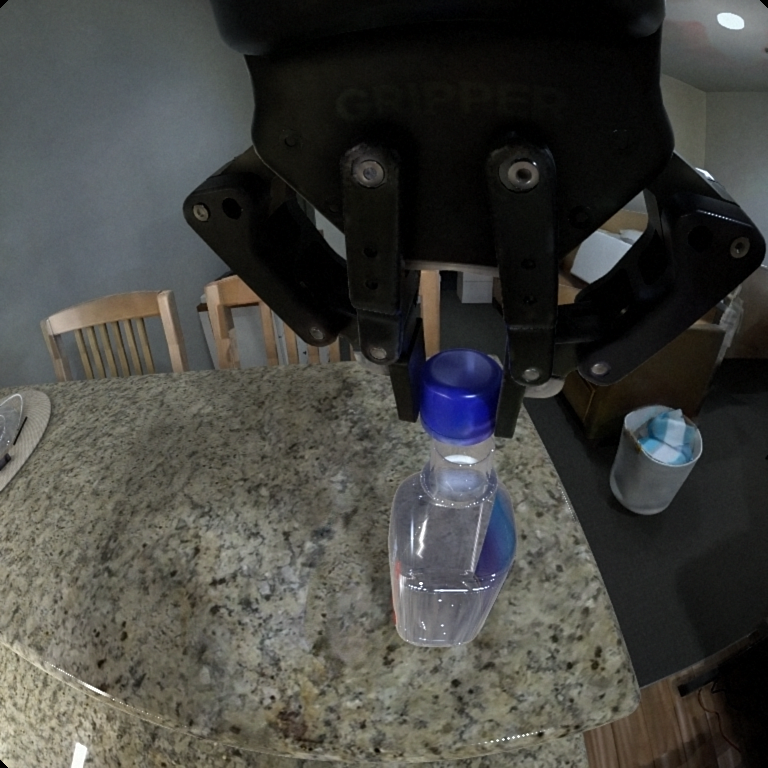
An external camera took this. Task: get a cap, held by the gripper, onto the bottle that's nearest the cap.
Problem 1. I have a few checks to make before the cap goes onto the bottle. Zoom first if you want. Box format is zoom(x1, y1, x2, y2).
zoom(370, 320, 560, 510)
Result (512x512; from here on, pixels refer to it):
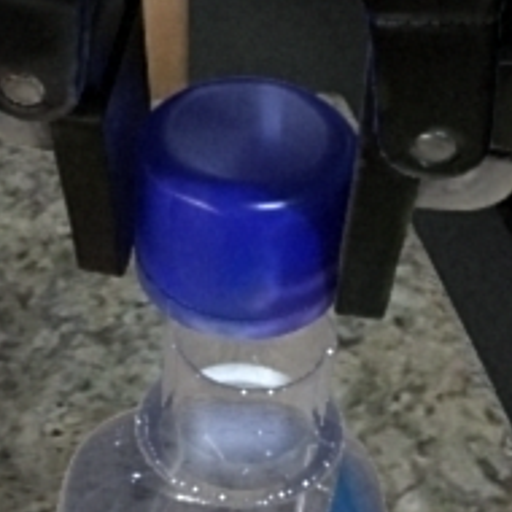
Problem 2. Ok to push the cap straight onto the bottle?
No. Swing the cap's upper end 5.7° away from the camera, pivoting on its leading end. Move the cap 2.7 mm right and 6.5 mm towards the camera. Then push it straight on.
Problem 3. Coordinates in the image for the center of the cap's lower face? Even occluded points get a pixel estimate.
[240, 261]
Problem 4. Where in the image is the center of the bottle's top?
[251, 334]
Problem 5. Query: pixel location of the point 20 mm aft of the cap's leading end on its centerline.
[249, 152]
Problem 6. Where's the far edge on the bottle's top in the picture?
[257, 278]
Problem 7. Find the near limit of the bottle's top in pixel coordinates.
[245, 397]
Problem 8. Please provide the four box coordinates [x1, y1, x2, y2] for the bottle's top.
[165, 278, 337, 397]
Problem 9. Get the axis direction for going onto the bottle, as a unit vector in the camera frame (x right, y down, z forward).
[0.05, 0.83, 0.55]
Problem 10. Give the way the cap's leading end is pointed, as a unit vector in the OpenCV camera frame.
[0.08, 0.77, 0.63]
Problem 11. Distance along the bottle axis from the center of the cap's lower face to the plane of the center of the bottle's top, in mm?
7.9 mm
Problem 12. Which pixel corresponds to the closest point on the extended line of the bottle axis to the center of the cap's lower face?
[256, 292]
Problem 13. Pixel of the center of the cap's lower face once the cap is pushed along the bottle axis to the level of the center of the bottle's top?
[236, 303]
